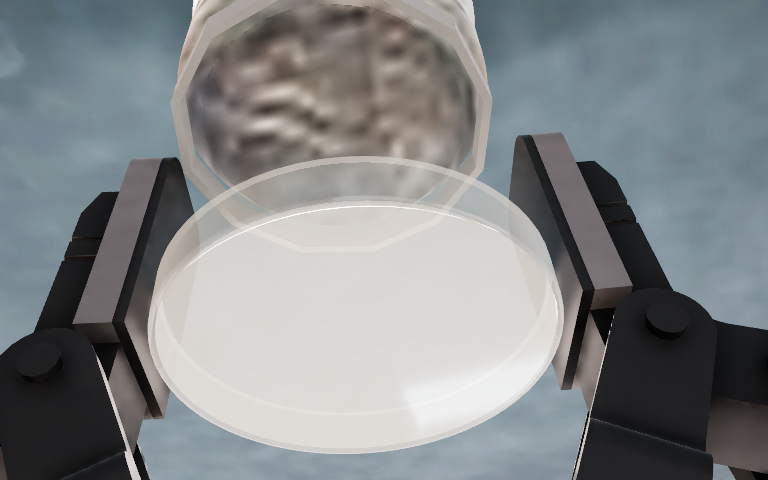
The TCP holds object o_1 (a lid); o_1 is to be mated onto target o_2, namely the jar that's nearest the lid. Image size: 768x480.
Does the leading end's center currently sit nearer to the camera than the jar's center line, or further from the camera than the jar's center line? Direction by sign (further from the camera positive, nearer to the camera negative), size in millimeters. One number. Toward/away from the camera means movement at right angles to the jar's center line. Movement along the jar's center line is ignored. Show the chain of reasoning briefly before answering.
Leading end at (357, 309), jar at (334, 137)
Gap along the axis ≈ 26.0 mm
Pushed straight on, it lands at (354, 201)
Its miss has a component of 64.0 px further from the camera
Scale that way ≈ 4.79 px/mm
Offset = 64.0 / 4.79 = 13.4 mm
Answer: 13.4
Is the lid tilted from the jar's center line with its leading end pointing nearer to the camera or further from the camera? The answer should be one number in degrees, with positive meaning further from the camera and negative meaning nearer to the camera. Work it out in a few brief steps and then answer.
If it were straight, the lid would be seen about 47° from end-on
It's seen about 50° from end-on
Its tail end leans 50 - 47 = 3° further from the camera, so its leading end points nearer to the camera
Answer: -3
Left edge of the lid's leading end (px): (158, 315)
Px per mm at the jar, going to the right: 6.1
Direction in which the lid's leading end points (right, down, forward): [-0.06, -0.71, 0.70]
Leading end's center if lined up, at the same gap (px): (332, 242)
